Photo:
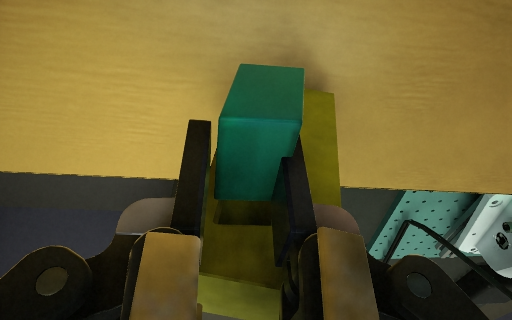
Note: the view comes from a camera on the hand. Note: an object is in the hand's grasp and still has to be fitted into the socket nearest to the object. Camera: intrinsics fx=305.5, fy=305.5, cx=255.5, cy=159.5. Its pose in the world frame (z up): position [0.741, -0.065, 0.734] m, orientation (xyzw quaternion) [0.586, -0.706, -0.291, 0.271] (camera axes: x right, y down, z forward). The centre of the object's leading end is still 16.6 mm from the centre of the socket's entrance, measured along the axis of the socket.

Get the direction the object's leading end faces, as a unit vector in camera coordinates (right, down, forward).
[-0.10, 0.72, 0.69]
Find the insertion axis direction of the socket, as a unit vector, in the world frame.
[-0.96, 0.28, 0.00]
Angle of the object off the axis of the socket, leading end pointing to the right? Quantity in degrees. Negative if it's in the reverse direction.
1
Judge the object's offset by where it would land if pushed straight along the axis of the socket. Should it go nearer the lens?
No
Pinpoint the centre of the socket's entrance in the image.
(250, 191)
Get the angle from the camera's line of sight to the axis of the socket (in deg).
38
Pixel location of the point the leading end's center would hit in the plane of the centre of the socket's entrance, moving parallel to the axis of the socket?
(248, 196)
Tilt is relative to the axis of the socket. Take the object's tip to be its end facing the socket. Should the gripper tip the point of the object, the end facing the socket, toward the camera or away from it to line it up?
Away from it
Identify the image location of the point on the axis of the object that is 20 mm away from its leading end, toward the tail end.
(259, 125)
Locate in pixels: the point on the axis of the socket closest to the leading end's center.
(254, 164)
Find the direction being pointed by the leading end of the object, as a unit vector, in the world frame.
[-0.96, 0.27, 0.05]
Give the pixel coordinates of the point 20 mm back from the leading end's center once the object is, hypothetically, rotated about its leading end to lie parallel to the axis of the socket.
(259, 127)
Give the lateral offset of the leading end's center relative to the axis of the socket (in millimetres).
2.6
